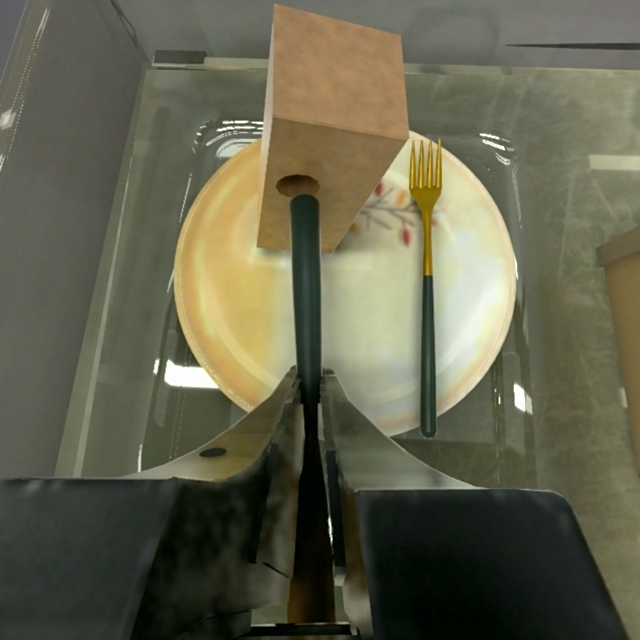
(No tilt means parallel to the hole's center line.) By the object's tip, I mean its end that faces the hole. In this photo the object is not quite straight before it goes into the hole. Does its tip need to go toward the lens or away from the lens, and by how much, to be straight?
Toward the lens, 2°
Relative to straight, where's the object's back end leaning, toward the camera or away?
It's leaning toward the camera.
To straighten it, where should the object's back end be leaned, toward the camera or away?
It should be leaned away from the camera.
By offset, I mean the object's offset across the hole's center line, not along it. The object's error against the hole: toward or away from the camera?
Away
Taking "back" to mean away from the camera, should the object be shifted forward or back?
forward
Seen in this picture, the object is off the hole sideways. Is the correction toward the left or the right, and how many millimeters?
Toward the left, 3 mm
